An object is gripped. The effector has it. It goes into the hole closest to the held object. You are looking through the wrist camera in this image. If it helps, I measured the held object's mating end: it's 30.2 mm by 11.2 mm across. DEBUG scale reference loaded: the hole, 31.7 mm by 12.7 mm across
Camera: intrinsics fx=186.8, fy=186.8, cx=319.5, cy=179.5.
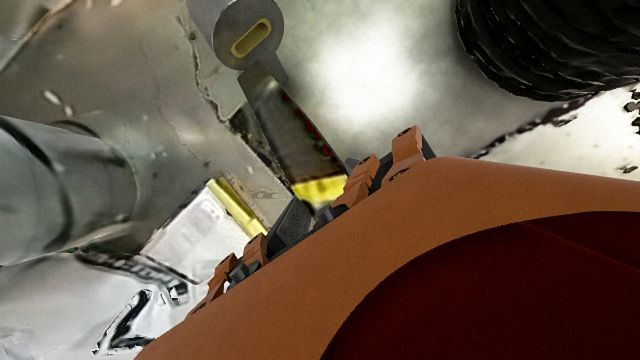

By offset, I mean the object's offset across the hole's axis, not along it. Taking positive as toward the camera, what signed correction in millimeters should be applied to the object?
+12.7 mm
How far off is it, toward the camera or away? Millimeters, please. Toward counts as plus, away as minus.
-12.7 mm
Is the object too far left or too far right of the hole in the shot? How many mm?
Left, 16.1 mm
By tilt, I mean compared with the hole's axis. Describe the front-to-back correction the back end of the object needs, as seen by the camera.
Leaning away from the camera
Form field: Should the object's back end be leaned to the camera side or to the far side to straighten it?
The back end should be leaned 5.7° to the far side.
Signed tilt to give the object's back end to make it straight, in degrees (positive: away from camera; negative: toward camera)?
+5.7°
